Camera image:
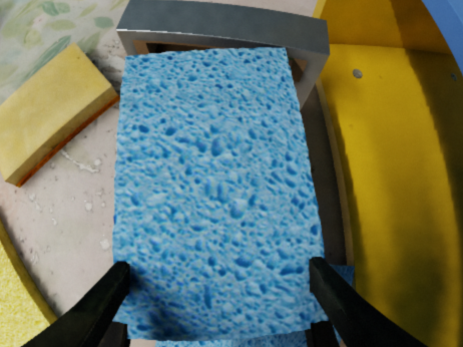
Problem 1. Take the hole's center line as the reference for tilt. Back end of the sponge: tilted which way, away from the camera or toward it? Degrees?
Toward the camera, 4.4°
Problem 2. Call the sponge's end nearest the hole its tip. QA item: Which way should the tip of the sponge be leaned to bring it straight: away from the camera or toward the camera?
The tip should be leaned 4.4° toward the camera.
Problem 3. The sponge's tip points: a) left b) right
a
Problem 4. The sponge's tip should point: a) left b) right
b
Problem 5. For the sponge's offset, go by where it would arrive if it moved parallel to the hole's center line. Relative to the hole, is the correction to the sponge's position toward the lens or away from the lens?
Away from the lens
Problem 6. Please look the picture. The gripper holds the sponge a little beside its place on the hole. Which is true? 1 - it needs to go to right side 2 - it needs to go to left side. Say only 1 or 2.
1
